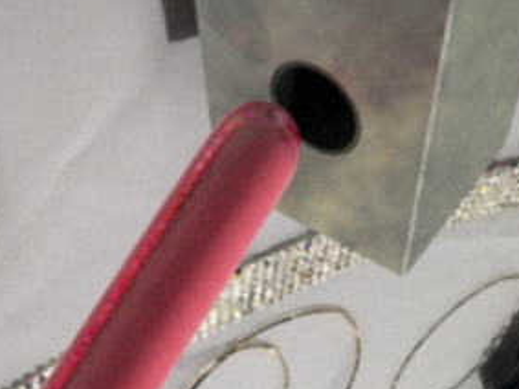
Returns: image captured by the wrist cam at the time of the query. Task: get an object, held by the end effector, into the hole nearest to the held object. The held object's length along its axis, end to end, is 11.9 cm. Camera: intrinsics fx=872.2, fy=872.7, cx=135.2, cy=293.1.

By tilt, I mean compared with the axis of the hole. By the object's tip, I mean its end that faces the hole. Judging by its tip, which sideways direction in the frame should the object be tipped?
Right
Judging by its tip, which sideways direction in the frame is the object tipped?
Left
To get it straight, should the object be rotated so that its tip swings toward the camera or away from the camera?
Away from the camera
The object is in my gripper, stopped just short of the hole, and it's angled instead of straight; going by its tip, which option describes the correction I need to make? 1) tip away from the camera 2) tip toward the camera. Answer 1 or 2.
1
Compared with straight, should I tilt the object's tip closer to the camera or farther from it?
Farther from the camera.
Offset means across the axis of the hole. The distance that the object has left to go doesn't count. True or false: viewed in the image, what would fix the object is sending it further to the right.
True
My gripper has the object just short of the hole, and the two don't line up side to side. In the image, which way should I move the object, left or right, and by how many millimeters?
Right, 3 mm
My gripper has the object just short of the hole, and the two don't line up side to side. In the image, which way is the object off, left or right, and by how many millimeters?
Left, 3 mm
